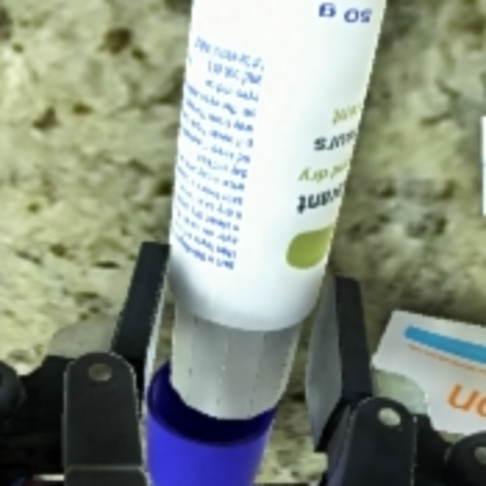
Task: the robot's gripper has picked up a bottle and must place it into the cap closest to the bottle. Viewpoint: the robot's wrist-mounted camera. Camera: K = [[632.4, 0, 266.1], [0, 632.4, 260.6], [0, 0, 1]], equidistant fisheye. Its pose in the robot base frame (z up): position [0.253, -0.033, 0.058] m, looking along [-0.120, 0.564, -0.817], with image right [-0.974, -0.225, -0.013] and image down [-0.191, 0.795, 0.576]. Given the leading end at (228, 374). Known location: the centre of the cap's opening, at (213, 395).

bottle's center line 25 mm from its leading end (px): (239, 306)
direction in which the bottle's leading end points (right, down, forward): [-0.15, 0.80, 0.58]
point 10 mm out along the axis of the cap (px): (216, 371)
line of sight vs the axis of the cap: 43°
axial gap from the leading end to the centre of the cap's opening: 7.2 mm
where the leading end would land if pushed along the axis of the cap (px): (225, 391)
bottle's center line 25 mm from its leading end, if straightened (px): (240, 304)
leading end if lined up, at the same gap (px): (215, 378)
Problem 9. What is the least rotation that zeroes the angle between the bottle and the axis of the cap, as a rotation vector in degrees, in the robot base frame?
[1, 0, -1]
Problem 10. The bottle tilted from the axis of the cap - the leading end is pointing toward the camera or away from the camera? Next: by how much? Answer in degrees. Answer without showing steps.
1° away
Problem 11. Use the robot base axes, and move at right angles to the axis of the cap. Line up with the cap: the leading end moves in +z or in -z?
+z
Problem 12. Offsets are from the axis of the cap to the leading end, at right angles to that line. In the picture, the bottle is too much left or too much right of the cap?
Too much right
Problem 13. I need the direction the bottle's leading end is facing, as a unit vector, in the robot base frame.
[-0.08, 1.00, -0.01]
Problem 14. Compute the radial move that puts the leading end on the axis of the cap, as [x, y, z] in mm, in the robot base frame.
[3.4, 0.2, 2.2]
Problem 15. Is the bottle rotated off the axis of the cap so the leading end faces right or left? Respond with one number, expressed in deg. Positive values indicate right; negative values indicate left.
0
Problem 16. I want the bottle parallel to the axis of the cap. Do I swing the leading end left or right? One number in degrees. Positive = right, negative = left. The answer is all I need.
0
